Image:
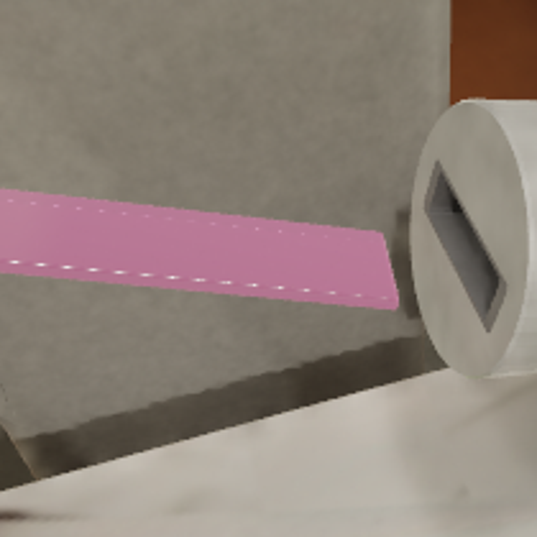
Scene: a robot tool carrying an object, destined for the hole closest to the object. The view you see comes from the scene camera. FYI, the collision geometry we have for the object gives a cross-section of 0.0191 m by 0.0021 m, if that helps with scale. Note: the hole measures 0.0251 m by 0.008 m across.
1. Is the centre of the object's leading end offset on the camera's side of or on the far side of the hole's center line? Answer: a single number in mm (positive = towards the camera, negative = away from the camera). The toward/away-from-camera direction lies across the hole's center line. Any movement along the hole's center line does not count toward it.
-7.0
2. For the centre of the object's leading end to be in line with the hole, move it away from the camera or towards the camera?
towards
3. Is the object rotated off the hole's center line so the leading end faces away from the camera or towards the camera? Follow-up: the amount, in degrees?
towards, 11°
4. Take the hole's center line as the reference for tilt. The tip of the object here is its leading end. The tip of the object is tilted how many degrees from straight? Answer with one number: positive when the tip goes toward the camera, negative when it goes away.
+11°
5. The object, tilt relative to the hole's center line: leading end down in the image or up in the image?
down
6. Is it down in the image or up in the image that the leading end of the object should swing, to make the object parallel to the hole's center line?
up
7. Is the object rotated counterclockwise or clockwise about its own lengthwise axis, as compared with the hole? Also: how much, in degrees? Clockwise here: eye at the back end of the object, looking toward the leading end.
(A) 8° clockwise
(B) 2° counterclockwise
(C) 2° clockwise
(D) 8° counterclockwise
D
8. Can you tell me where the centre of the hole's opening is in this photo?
(462, 243)
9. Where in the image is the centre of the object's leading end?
(391, 269)
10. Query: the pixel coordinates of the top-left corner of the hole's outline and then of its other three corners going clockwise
(440, 170), (500, 280), (484, 321), (428, 212)
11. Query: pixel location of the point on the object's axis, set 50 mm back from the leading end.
(44, 233)
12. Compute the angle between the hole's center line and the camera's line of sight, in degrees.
64°
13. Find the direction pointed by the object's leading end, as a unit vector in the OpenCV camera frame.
[0.97, 0.06, 0.24]
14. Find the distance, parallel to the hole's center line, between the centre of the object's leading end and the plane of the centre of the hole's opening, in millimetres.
8.9 mm
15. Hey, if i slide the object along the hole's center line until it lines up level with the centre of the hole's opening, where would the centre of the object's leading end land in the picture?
(443, 267)
